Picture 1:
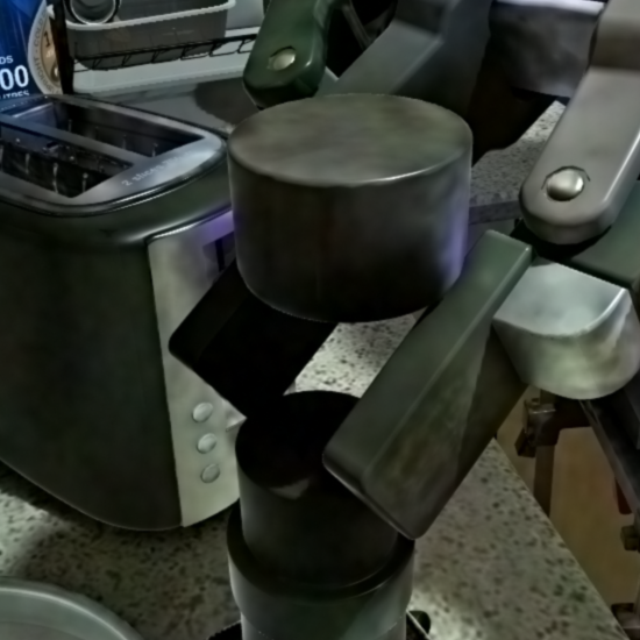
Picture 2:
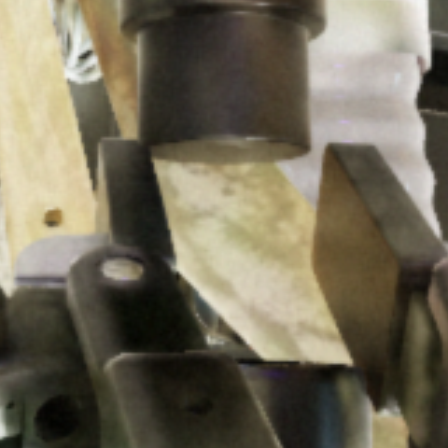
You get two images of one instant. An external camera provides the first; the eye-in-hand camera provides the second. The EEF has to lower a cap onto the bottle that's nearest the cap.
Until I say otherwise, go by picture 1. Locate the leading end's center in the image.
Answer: (349, 265)
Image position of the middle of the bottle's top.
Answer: (316, 438)
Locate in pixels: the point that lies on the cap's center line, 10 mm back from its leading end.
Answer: (348, 197)
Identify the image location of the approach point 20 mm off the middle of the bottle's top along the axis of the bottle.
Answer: (312, 327)
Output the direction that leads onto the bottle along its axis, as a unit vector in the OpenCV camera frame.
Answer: [0.06, 0.87, 0.49]
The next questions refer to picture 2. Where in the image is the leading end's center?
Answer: (250, 361)
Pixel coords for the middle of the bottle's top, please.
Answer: (223, 153)
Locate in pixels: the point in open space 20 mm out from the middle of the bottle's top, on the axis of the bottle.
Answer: (226, 295)
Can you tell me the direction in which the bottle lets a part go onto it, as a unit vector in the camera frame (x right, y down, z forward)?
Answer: [0.03, -0.97, 0.24]
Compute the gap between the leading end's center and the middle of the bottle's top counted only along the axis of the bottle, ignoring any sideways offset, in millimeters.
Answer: 29
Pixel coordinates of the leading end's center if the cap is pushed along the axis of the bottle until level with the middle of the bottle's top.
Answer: (245, 147)
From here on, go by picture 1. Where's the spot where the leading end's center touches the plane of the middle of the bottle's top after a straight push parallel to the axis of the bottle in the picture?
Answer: (351, 430)
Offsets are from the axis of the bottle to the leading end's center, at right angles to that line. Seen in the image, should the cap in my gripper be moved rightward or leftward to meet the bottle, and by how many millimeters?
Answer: Leftward, 5 mm
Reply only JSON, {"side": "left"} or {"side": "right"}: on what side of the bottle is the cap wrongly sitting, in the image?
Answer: {"side": "right"}
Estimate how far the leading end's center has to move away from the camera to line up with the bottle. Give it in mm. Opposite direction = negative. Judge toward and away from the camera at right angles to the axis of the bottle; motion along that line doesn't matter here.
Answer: -2
